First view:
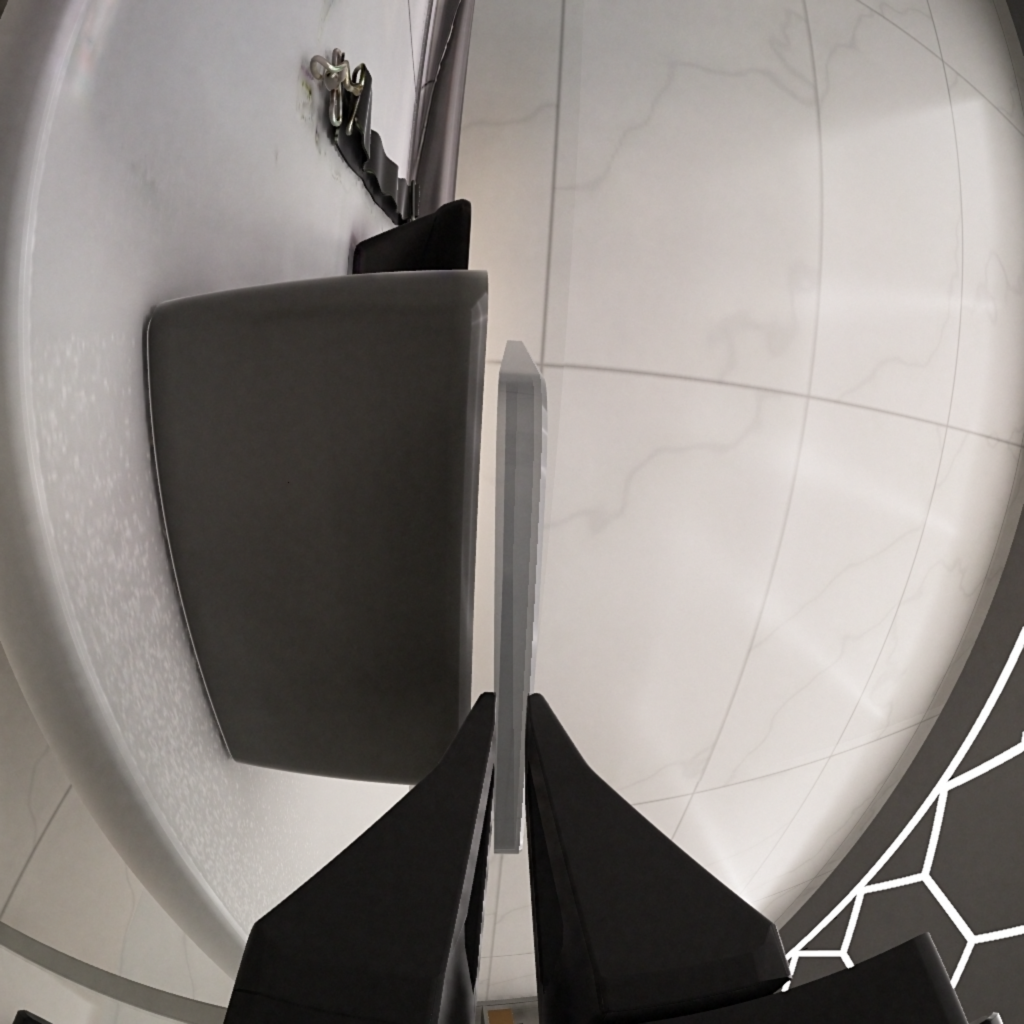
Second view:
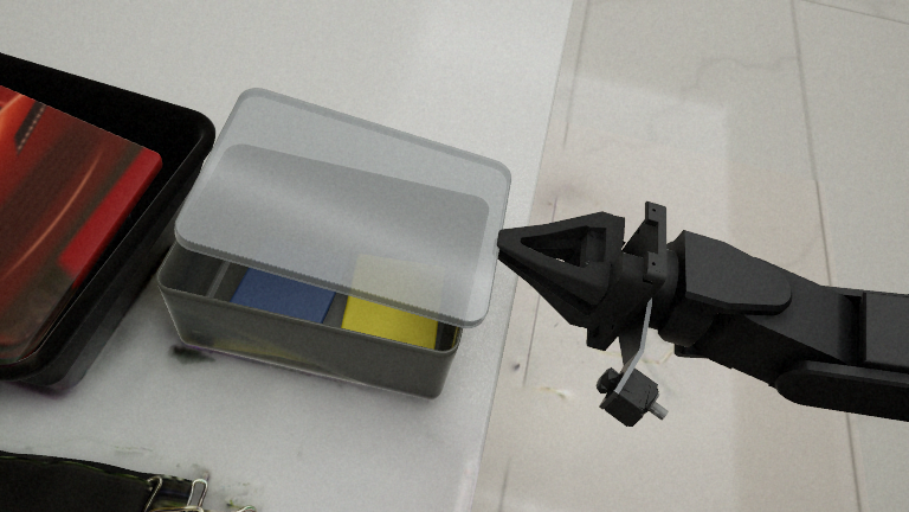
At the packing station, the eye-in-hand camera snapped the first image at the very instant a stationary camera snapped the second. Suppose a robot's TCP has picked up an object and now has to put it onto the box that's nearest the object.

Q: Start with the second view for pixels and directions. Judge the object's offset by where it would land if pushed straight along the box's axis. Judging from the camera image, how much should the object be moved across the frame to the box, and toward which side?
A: 15 mm toward the left
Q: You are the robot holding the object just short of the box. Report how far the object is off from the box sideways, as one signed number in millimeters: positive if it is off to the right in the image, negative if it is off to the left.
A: +15 mm
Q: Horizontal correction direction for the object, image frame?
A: left
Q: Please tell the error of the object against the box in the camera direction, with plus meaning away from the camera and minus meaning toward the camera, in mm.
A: +17 mm
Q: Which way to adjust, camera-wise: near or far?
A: Near.
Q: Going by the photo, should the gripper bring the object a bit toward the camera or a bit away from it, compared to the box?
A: A bit toward the camera, 17 mm.
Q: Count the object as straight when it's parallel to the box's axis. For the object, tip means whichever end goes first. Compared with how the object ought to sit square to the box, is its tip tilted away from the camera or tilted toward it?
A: Away from the camera
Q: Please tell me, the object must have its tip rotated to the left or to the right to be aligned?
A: To the right.
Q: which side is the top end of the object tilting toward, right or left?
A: right
